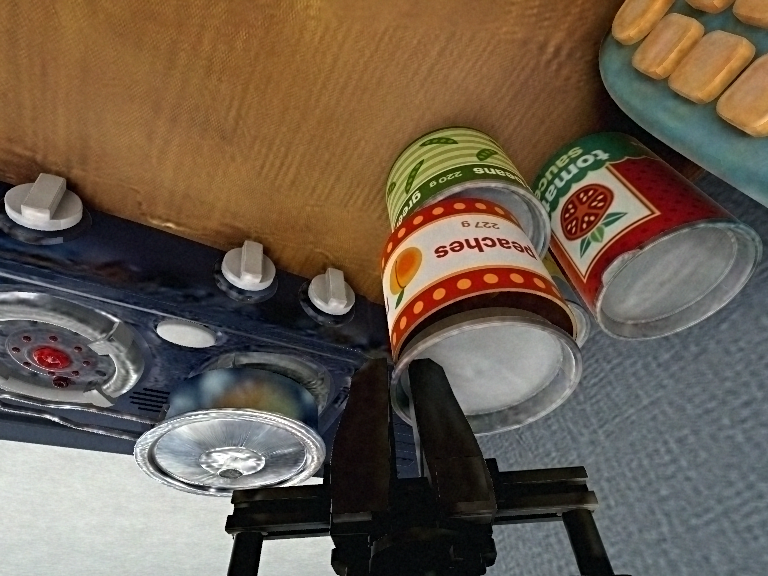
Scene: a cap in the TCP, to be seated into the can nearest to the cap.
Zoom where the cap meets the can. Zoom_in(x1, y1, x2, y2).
zoom_in(280, 220, 610, 550)
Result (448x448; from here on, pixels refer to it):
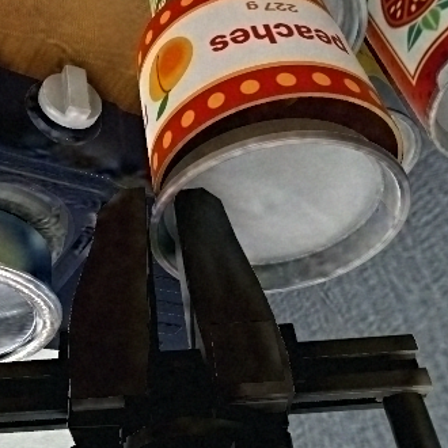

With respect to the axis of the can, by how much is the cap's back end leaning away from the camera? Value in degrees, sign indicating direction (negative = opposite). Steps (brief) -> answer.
If it were straight, the cap would be seen about 56° from end-on
It's seen about 54° from end-on
Its back end leans 56 - 54 = 2° toward the camera, so its leading end points away from the camera
So: -2

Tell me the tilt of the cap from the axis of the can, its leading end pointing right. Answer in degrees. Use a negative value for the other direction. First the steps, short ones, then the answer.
Leading end at (270, 198)
10 mm back along its center line: (279, 230)
If it were straight, that would be at (280, 230)
The difference has a component of 1.1 px left
At about 4.01 px/mm, that's 1.1 / 4.01 = 0.3 mm
Its back end leans asin(0.3 / 10) = 2° that way, so its leading end points right
So: 2

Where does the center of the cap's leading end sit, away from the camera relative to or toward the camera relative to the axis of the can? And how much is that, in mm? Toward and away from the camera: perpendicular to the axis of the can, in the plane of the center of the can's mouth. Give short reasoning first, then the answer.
Leading end at (270, 198), can at (277, 181)
Gap along the axis ≈ 2.2 mm
Pushed straight in, it lands at (267, 191)
Its miss has a component of 7.0 px away from the camera
Scale that way ≈ 2.2 px/mm
Offset = 7.0 / 2.2 = 3.2 mm
So: away, 3.2 mm
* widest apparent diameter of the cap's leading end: 232 px
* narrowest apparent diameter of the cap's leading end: 137 px
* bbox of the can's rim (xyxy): [160, 96, 397, 247]
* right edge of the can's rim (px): (398, 145)
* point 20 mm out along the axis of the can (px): (300, 247)
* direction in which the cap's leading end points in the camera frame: [-0.06, -0.67, 0.74]
